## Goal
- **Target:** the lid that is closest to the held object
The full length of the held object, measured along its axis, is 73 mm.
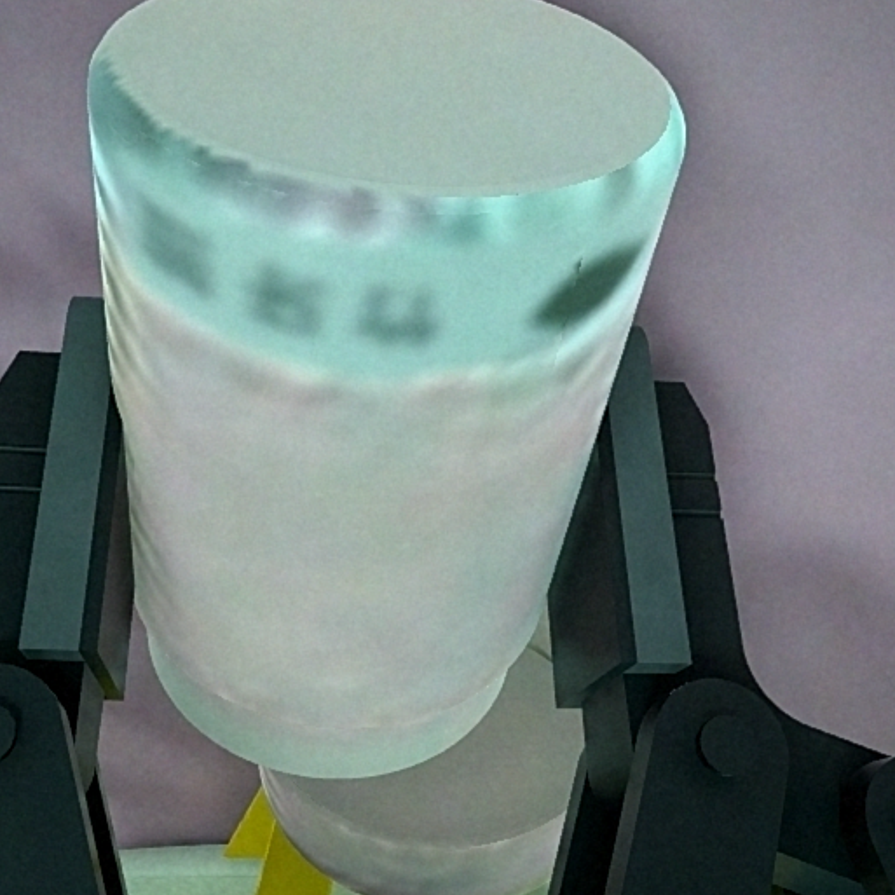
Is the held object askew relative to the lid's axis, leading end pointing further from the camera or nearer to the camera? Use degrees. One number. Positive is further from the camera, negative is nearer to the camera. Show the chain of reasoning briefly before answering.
If it were straight, the held object would be seen about 45° from end-on
It's seen about 39° from end-on
Its back end leans 45 - 39 = 6° nearer to the camera, so its leading end points further from the camera
So: 6

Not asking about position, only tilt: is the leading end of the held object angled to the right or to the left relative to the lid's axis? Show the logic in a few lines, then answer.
Leading end at [331, 617]
50 mm back along its center line: [367, 290]
If it were straight, that would be at [300, 263]
The difference has a component of 66.6 px to the right
At about 10.08 px/mm, that's 66.6 / 10.08 = 6.6 mm
Its back end leans asin(6.6 / 50) = 8° that way, so its leading end points to the left
So: Left

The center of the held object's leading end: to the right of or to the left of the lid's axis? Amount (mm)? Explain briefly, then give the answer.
Leading end at [331, 617], lid at [435, 684]
Gap along the axis ≈ 12.8 mm
Pushed straight in, it lands at [337, 684]
Its miss has a component of 98.1 px to the left
Scale that way ≈ 7.41 px/mm
Offset = 98.1 / 7.41 = 13.2 mm
So: Left, 13.2 mm

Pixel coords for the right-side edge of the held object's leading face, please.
[509, 624]

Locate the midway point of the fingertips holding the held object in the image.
[354, 387]

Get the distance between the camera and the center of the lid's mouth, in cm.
14.8 cm

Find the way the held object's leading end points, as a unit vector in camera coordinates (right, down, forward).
[-0.09, 0.75, 0.66]

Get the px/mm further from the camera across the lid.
5.7
